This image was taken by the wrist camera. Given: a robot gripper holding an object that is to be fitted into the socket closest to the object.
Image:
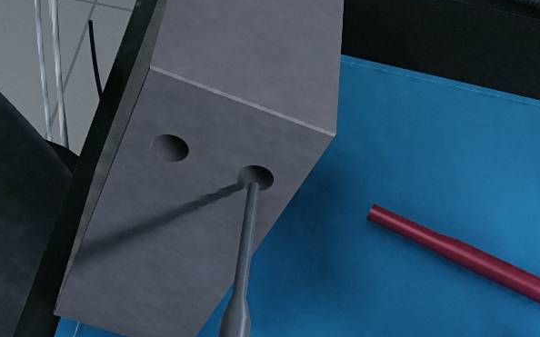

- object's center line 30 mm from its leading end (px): [237, 307]
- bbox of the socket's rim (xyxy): [236, 165, 273, 191]

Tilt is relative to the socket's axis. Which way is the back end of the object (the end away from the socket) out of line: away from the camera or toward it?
Away from the camera

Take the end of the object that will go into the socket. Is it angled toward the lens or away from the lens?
Toward the lens
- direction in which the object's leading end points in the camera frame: [0.13, -0.83, 0.54]
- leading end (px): [253, 185]
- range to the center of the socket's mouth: 18.0 cm
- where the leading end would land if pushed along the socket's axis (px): [254, 179]

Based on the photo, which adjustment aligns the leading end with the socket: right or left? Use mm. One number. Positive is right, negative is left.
0.1
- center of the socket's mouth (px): [255, 178]
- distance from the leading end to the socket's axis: 0.2 mm
